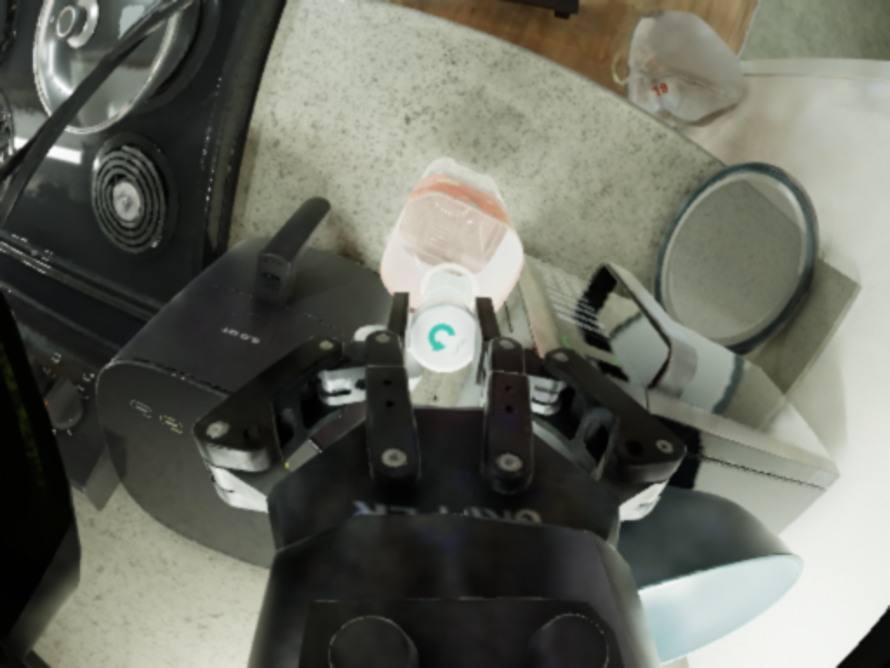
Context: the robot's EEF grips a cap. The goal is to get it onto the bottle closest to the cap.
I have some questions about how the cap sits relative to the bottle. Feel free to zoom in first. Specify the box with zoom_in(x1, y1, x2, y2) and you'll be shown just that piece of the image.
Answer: zoom_in(330, 240, 510, 420)
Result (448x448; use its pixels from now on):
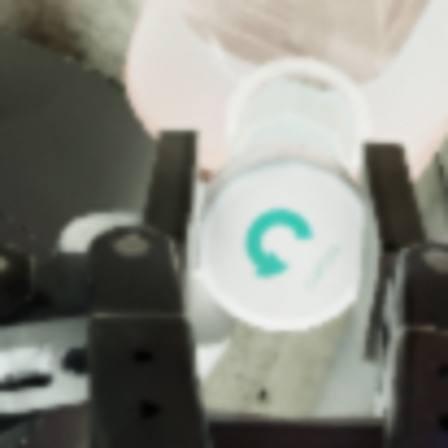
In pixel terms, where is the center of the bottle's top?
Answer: (288, 168)
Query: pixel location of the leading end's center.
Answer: (282, 221)
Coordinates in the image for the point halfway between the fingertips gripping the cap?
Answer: (277, 185)
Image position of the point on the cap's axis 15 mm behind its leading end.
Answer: (285, 237)
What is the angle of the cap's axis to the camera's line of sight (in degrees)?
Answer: 11.1
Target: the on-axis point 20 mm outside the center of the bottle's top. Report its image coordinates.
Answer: (284, 217)
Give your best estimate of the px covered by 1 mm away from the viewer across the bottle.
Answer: 4.4
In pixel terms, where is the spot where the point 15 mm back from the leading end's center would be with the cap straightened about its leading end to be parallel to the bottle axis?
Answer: (278, 264)
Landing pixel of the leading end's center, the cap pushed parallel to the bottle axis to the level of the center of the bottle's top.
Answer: (286, 171)
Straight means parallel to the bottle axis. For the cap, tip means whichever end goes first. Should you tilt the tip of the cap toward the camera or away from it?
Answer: toward
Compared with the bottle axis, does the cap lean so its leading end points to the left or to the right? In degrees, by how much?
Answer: 3.1° left
